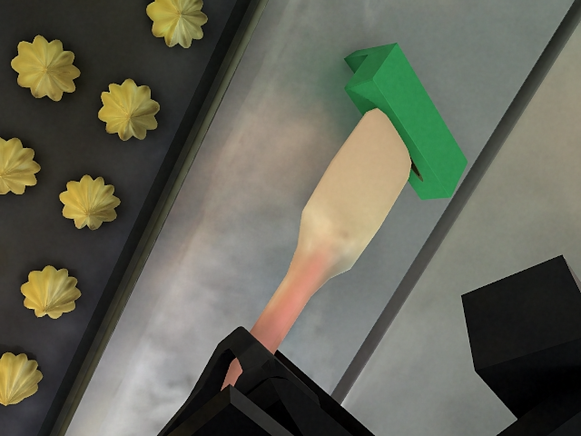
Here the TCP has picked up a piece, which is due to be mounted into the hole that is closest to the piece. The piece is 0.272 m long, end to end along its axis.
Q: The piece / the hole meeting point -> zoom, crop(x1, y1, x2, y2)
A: crop(170, 50, 520, 400)
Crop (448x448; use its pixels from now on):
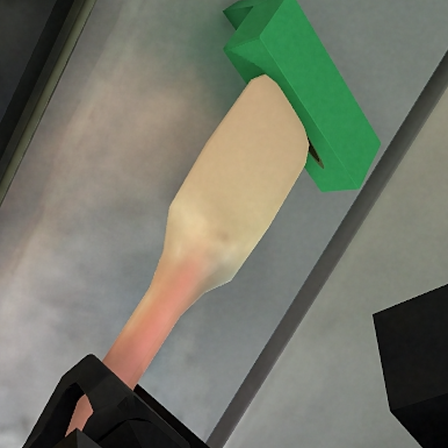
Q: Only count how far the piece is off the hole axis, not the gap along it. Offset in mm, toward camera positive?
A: 9.8 mm
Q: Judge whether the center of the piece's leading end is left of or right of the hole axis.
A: Left
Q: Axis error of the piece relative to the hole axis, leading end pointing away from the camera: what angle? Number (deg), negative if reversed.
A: 1
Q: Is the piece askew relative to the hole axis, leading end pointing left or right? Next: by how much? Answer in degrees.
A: 1° right
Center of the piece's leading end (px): (290, 106)
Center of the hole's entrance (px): (294, 123)
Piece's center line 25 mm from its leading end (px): (267, 143)
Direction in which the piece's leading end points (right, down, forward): [0.52, -0.73, 0.45]
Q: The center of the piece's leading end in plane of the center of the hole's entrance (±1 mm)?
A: Yes
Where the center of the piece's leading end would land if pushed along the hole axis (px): (291, 105)
